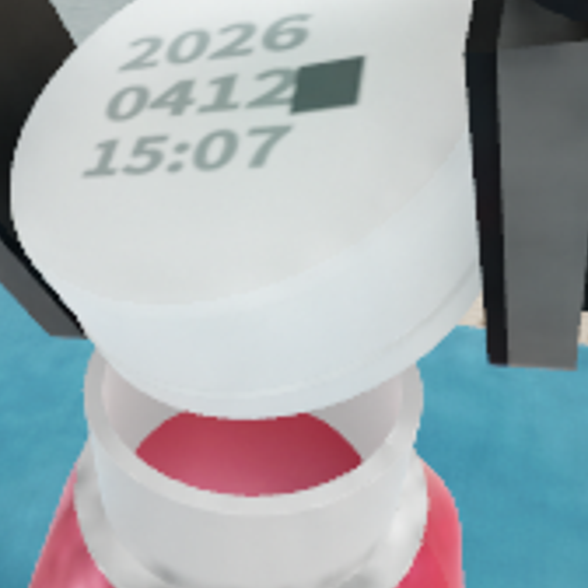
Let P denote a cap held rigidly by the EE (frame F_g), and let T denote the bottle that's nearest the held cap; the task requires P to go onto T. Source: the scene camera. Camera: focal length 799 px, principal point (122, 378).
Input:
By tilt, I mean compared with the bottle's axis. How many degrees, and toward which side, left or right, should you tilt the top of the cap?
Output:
16 degrees, right
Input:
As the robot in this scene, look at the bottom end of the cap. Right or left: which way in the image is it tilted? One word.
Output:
right
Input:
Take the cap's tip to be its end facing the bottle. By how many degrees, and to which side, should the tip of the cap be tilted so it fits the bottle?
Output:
16° to the left
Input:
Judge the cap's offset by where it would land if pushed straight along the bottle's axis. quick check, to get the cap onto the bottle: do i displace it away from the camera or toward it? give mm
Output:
toward the camera, 6.7 mm
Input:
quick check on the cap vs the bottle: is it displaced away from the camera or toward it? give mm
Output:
away from the camera, 6.7 mm
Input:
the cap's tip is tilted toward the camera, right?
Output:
no
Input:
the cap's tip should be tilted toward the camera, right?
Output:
yes
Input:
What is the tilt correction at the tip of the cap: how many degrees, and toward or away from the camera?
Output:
15° toward the camera
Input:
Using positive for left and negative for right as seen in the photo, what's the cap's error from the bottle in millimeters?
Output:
-2.0 mm
